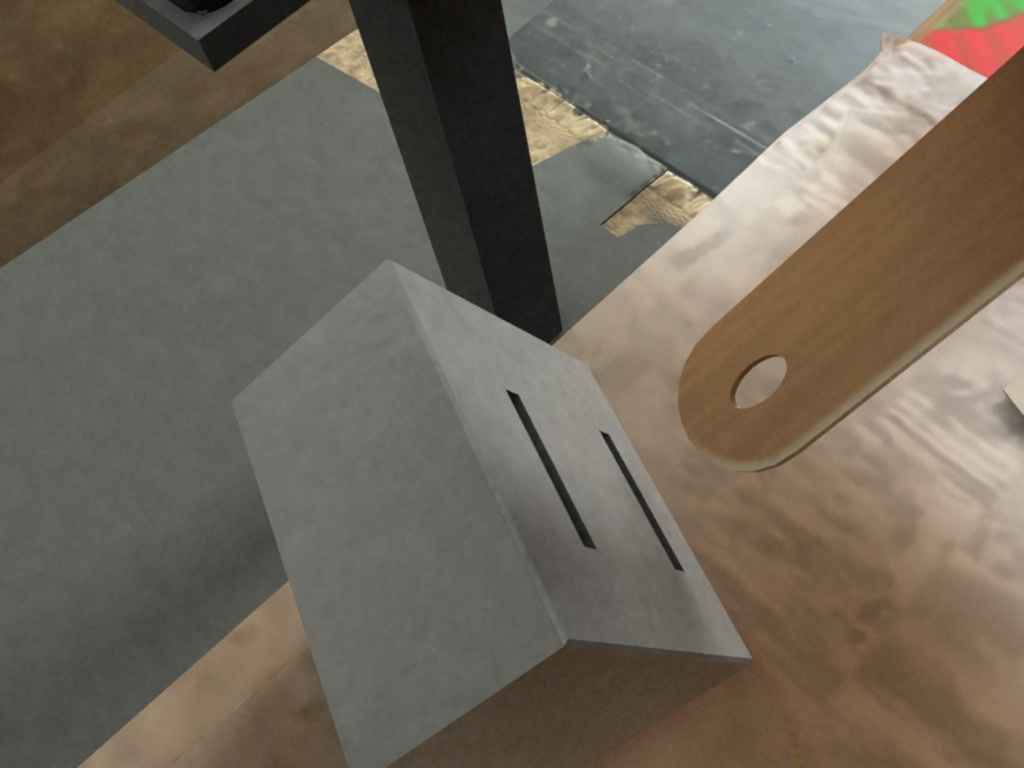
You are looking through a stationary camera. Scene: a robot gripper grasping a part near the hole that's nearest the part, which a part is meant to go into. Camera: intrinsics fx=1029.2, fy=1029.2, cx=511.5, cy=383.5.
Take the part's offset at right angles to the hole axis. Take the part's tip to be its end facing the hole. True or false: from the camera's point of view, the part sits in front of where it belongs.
False
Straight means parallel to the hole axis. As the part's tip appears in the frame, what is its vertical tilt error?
Tip tilted down
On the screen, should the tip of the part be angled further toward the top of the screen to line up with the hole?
Yes
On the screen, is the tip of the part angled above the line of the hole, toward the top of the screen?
No
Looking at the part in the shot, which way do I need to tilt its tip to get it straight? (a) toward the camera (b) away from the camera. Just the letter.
a
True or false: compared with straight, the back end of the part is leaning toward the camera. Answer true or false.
true
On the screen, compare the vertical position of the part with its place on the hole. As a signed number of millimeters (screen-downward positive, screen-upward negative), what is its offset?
-2 mm
